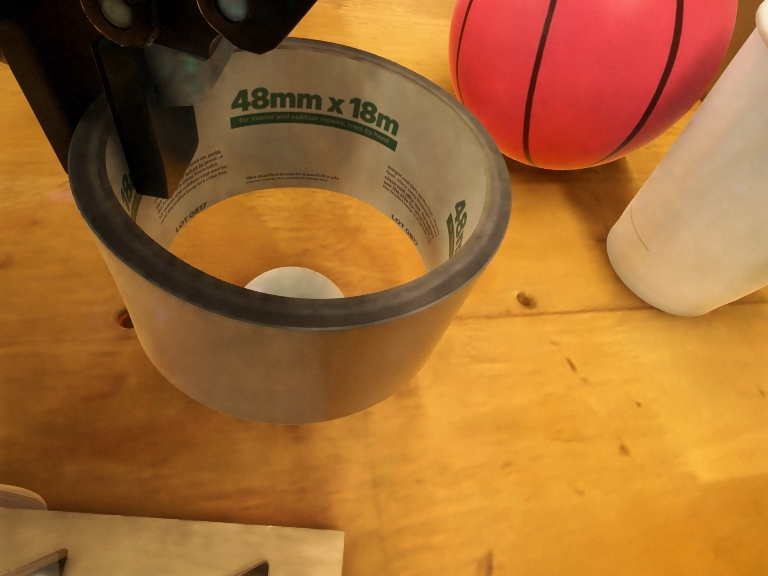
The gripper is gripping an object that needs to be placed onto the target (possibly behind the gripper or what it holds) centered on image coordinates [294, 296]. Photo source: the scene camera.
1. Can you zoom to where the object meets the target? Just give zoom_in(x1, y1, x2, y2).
zoom_in(100, 100, 530, 530)
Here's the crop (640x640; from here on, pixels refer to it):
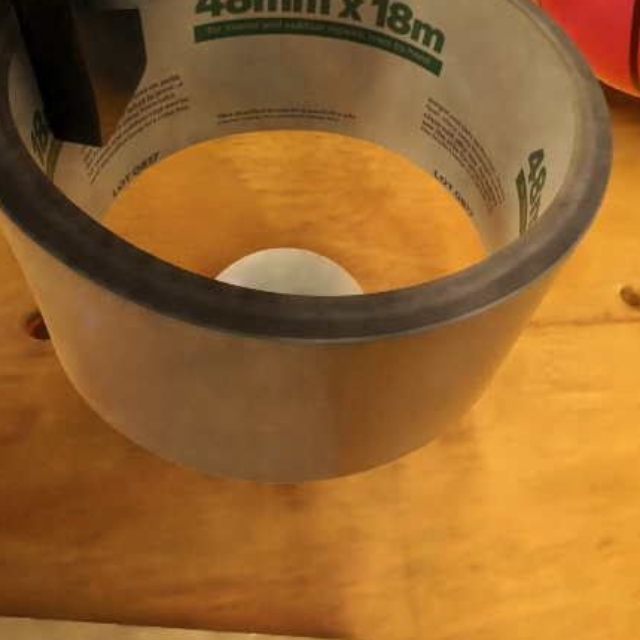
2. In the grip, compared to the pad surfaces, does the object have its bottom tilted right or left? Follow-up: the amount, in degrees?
0°
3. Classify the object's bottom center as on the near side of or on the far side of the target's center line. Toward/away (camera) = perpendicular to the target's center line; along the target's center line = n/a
far side
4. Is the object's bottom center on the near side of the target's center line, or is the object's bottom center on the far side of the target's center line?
far side
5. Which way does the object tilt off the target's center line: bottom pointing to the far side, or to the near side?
near side
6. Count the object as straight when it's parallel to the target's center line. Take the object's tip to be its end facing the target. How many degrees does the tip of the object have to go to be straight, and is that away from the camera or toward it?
2°, away from the camera
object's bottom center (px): (302,266)
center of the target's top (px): (288,292)
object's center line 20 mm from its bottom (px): (309,202)
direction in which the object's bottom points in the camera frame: [-0.20, 0.56, 0.80]
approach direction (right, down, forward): [-0.19, 0.53, 0.83]
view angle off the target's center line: 31°
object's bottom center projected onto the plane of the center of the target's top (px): (301,273)
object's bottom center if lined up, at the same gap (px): (289,286)
